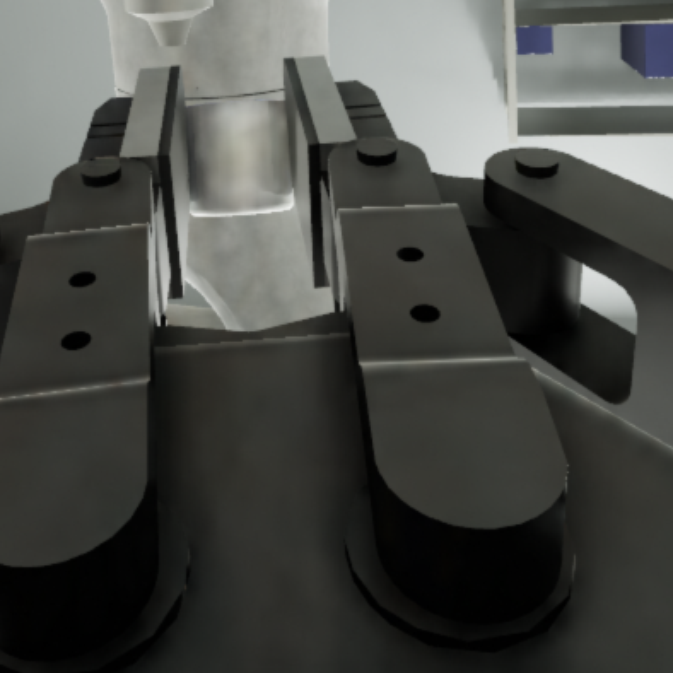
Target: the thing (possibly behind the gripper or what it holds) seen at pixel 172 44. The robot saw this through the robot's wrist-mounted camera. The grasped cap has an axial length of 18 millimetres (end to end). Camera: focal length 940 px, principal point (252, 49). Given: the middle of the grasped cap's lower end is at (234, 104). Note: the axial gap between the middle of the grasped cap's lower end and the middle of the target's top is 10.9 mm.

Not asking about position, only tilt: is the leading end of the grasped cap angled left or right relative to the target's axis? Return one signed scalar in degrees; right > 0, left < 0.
+1
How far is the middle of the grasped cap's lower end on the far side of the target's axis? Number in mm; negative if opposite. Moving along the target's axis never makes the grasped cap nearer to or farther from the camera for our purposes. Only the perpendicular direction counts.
-2.4
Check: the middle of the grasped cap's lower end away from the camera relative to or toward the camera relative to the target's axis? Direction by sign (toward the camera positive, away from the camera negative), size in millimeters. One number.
+2.4
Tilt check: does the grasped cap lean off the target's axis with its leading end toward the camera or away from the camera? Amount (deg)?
16° away
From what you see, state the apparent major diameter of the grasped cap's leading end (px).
104
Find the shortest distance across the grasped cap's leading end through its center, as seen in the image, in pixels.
7
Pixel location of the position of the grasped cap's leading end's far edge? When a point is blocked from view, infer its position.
(232, 107)
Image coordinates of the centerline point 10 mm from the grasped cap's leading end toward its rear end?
(238, 162)
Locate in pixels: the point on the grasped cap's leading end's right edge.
(286, 100)
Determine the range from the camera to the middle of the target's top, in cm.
16.2 cm
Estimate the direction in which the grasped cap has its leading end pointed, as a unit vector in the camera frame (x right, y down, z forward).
[-0.07, -0.99, 0.12]
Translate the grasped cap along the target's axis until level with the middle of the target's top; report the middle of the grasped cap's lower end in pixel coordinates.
(229, 42)
